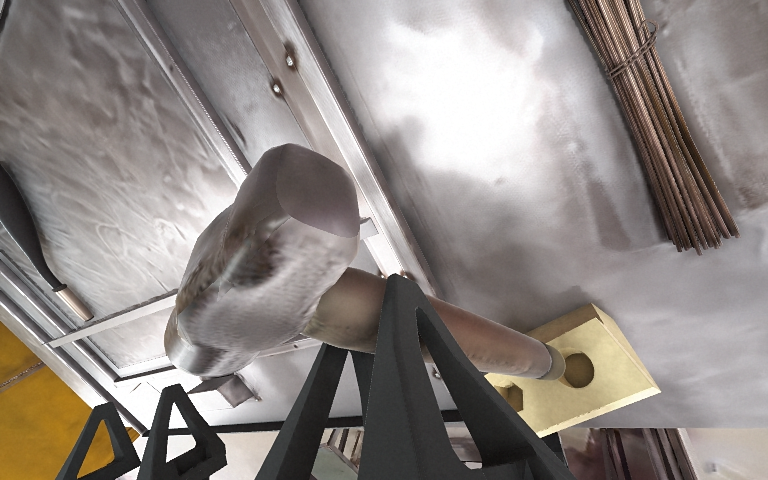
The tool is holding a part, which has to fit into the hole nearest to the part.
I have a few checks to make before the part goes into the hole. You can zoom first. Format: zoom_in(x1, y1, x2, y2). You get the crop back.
zoom_in(480, 290, 620, 430)
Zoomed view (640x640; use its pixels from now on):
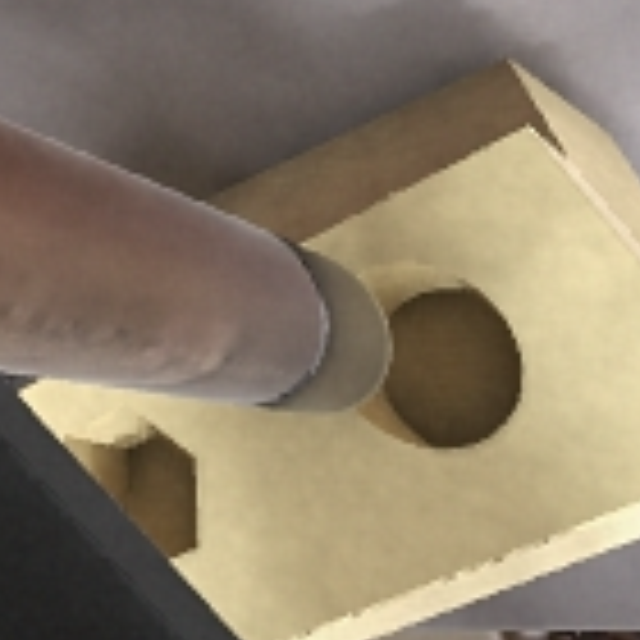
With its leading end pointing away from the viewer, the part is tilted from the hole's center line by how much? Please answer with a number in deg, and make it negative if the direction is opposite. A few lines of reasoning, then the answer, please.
If it were straight, the part would be seen about 19° from end-on
It's seen about 18° from end-on
Its back end leans 19 - 18 = 1° toward the viewer, so its leading end points away from the viewer
=> +1
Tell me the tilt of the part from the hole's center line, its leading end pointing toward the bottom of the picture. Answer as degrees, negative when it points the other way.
-2
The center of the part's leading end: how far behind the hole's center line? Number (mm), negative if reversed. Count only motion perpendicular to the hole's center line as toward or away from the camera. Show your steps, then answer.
Leading end at [309, 331], hole at [418, 352]
Gap along the axis ≈ 18.1 mm
Pushed straight in, it lands at [345, 346]
Its miss has a component of 72.6 px away from the viewer
Scale that way ≈ 6.59 px/mm
Offset = 72.6 / 6.59 = 11.0 mm
=> +11.0
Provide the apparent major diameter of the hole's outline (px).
212 px
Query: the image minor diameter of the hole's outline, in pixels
170 px
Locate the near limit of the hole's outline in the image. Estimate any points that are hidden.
[521, 395]
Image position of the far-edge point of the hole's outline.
[327, 314]
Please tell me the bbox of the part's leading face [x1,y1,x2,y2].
[230, 253, 394, 414]
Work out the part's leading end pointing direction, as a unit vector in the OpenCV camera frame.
[0.71, 0.36, 0.60]
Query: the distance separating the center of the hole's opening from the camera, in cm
29.4 cm
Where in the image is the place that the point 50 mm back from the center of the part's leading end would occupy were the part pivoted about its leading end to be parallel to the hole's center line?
[187, 282]
